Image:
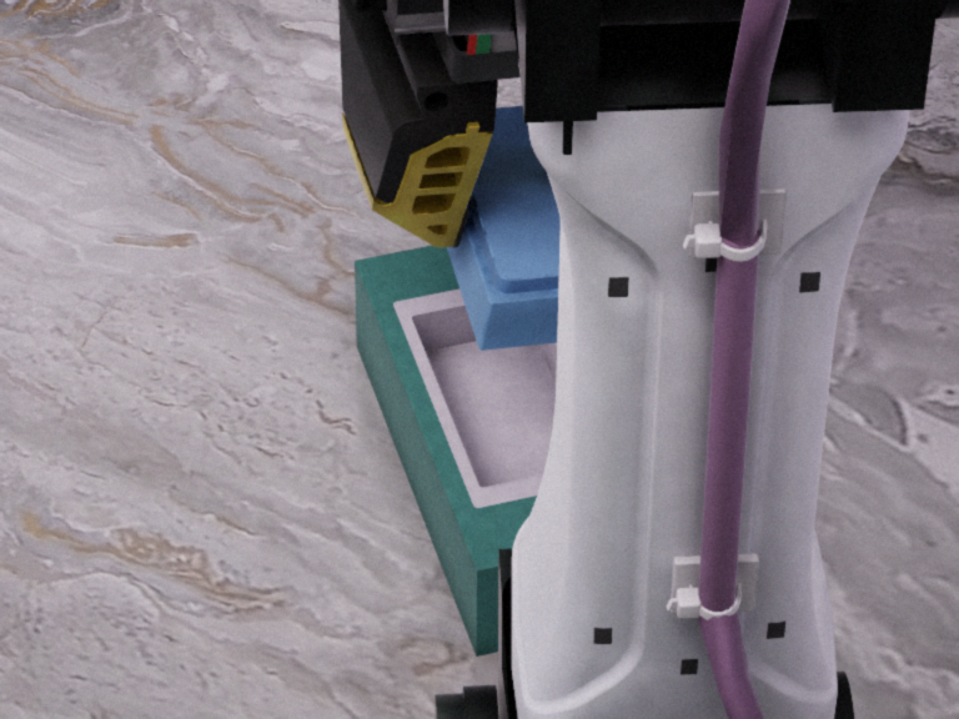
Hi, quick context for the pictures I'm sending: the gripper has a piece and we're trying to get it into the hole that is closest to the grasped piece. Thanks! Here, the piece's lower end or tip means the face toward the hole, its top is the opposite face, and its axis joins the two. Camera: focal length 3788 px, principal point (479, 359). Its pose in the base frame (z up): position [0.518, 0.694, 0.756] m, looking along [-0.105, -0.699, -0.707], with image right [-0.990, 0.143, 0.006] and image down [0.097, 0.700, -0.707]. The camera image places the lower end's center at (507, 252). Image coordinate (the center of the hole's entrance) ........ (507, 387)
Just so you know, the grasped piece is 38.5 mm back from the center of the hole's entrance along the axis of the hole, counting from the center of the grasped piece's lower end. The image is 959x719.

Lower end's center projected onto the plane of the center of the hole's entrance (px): (506, 355)

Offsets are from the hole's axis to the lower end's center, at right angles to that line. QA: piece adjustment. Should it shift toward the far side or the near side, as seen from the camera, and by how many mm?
Near side, 12 mm

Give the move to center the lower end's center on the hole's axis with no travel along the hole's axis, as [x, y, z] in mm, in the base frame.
[1.4, 11.8, 0.0]
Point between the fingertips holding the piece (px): (509, 235)
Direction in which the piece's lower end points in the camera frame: [-0.14, 0.63, 0.76]

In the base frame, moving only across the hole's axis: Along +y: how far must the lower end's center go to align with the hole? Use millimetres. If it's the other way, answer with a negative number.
12

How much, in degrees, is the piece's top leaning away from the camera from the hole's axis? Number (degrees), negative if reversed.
-5

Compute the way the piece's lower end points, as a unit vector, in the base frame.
[0.12, -0.11, -0.99]
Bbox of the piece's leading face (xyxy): [421, 157, 596, 351]
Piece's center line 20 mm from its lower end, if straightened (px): (508, 195)

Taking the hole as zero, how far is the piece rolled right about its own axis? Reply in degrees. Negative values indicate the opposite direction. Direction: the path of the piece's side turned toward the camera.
-2

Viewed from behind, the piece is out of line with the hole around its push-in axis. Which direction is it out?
Clockwise
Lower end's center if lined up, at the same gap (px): (508, 283)

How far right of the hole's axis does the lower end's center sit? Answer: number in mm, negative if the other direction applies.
0

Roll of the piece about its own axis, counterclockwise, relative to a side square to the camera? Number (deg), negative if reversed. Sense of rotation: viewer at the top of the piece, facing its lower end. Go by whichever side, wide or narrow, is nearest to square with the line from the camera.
24
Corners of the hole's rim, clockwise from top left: (410, 316), (532, 291), (607, 461), (480, 488)

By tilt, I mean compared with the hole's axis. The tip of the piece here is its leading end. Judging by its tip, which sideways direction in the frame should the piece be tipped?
Right
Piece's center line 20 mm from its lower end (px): (519, 201)
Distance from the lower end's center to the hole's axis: 12 mm
